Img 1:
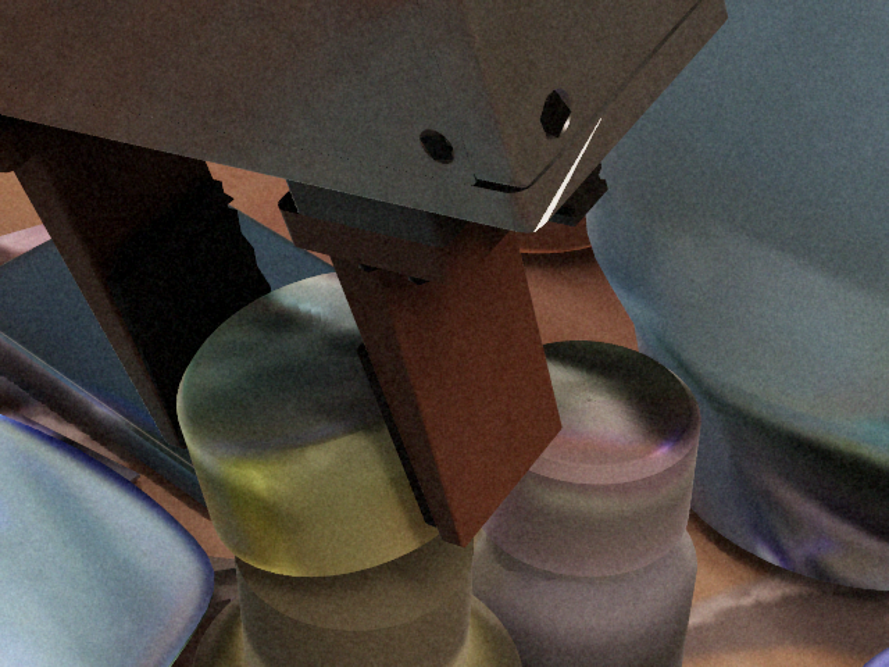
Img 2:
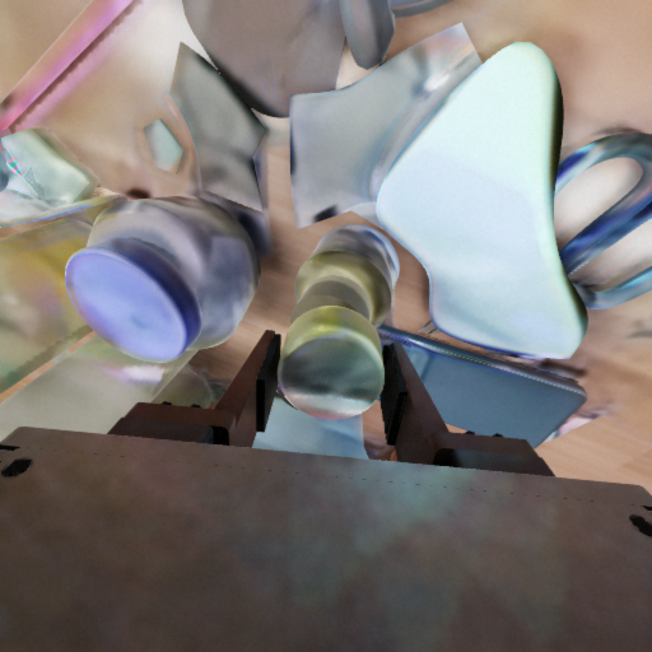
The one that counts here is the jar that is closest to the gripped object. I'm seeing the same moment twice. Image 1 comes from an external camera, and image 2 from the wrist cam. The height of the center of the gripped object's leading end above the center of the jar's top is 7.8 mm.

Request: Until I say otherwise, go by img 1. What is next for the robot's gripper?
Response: Swing the gripped object's tail end 13.5 degrees right and 2.2 degrees towards the camera, pivoting on its leading end. Move the gripped object 8.5 mm towards the camera. Then slide it straight on.
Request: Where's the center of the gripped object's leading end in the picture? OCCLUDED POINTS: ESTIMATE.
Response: (353, 467)
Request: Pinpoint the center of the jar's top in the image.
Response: (354, 541)
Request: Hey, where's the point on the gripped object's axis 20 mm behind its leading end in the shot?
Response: (321, 369)
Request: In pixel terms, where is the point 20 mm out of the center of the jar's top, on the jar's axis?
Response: (353, 445)
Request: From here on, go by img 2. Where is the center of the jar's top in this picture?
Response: (326, 328)
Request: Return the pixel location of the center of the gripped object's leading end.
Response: (332, 351)
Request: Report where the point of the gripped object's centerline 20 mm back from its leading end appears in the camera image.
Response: (331, 377)
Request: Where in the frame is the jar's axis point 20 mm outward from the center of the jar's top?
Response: (315, 354)
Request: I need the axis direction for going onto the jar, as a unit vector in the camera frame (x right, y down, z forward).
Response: [0.26, -0.56, 0.78]
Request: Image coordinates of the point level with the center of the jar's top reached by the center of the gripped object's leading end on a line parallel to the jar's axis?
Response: (336, 341)
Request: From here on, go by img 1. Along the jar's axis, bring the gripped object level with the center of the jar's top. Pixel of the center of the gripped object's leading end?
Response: (354, 504)
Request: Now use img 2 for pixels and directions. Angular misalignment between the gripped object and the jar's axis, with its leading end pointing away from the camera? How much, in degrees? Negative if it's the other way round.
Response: 9.5
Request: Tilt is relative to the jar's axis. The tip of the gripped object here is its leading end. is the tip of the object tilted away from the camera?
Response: yes
